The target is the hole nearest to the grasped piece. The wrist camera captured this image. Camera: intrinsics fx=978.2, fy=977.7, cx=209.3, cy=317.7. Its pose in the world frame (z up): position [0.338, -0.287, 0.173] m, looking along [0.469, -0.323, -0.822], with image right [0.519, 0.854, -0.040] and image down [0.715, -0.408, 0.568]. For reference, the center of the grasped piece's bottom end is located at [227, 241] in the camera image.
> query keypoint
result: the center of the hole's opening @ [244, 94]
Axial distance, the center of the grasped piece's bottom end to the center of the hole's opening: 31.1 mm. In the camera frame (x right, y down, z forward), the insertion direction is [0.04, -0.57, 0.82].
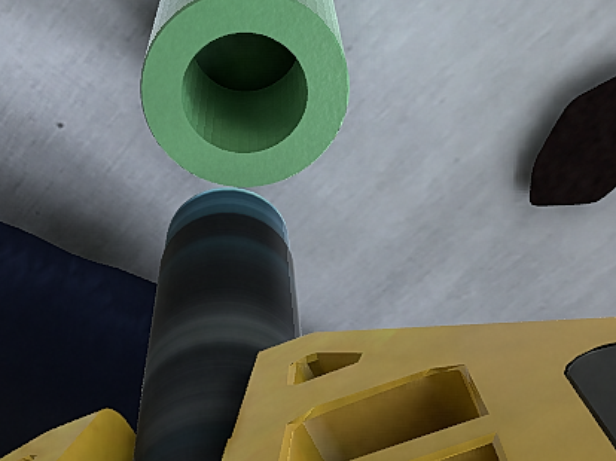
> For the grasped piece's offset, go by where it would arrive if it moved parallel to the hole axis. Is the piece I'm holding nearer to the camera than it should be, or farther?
It's farther than it should be.
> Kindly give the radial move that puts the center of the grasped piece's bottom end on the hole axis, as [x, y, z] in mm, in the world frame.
[-4.5, 4.6, 0.0]
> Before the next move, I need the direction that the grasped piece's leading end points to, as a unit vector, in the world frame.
[-0.01, -0.02, -1.00]
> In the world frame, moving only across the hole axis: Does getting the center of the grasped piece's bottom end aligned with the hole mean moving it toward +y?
Yes
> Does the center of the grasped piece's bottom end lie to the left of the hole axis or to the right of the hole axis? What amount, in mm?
1.4 mm left
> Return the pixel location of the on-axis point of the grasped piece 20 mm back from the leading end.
[225, 338]
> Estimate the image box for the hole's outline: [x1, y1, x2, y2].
[181, 32, 308, 153]
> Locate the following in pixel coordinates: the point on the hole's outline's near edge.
[246, 32]
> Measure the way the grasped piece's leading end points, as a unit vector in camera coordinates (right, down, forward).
[0.02, -0.57, 0.82]
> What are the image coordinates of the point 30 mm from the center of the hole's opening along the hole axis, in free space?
[241, 191]
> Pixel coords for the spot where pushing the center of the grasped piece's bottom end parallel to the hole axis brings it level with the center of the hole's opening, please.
[232, 135]
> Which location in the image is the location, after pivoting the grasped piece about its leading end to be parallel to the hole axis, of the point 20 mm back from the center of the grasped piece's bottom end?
[222, 338]
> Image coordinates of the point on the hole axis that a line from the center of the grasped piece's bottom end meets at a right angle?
[241, 195]
